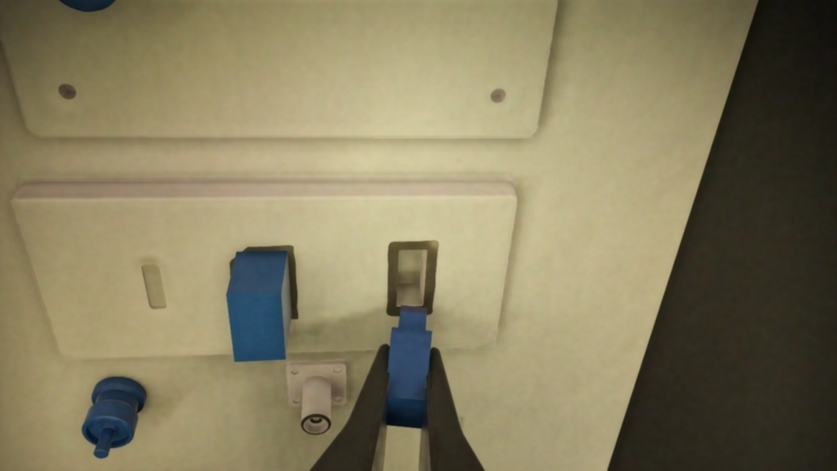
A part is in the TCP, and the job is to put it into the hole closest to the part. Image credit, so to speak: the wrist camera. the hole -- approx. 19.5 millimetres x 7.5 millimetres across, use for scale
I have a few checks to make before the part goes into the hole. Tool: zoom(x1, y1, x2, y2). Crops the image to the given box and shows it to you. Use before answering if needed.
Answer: zoom(290, 160, 570, 440)
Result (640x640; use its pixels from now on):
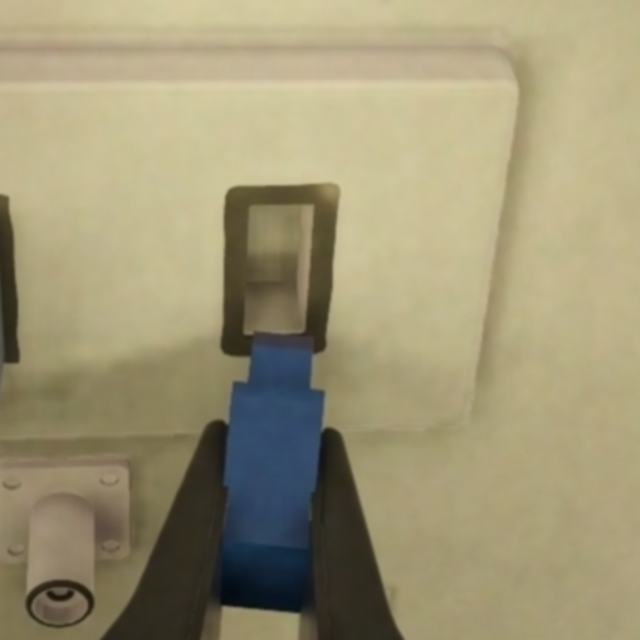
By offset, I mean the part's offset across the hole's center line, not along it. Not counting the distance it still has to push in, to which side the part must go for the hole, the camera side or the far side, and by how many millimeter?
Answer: To the camera side, 10 mm.
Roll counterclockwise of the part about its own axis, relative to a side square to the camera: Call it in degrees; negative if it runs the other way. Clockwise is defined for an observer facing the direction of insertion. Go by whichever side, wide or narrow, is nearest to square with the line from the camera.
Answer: 0
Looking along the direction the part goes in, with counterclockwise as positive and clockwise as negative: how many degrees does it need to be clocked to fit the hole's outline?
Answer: 2°
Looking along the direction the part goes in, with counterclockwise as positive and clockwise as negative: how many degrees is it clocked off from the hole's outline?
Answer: -2°
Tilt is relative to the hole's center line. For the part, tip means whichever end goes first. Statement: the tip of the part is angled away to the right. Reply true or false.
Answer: true
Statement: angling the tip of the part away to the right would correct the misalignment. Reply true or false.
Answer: false
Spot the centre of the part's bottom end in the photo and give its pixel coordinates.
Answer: [277, 395]
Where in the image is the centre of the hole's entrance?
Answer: [278, 274]
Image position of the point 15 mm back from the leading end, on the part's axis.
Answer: [268, 496]
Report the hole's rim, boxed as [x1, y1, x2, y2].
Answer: [242, 203, 316, 340]
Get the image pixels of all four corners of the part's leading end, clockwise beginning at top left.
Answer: [253, 330], [314, 336], [300, 457], [243, 451]
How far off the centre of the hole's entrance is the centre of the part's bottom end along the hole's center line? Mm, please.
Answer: 9 mm
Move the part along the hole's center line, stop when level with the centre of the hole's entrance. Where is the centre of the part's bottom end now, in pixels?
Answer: [270, 340]
